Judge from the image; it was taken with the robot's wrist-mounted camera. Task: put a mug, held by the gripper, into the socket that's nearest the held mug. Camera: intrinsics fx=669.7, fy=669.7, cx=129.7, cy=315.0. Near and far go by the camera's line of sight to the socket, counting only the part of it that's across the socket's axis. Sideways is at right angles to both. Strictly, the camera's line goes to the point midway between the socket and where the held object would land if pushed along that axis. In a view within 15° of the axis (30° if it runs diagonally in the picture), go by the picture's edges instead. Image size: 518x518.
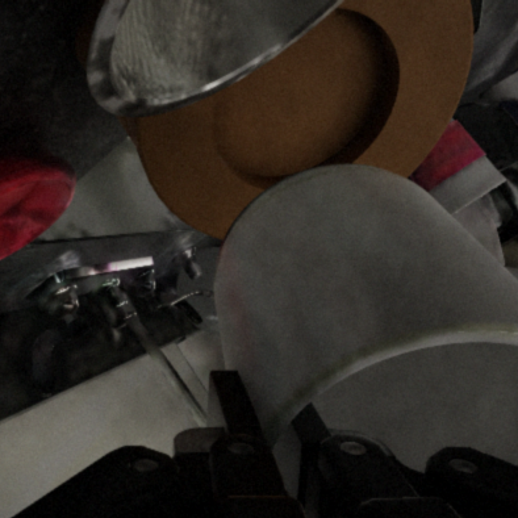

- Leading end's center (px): [324, 264]
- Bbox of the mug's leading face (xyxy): [215, 162, 436, 349]
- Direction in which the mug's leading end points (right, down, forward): [-0.01, -0.58, 0.81]
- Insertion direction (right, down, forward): [-0.18, -0.69, 0.70]
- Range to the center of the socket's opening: 29.7 cm
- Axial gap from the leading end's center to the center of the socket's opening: 82.9 mm
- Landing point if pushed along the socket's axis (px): [248, 139]
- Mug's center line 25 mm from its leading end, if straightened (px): [356, 316]

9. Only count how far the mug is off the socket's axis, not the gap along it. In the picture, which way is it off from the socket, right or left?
left

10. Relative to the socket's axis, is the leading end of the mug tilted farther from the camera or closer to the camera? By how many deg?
13° farther

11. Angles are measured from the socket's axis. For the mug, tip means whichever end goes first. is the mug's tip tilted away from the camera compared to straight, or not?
yes
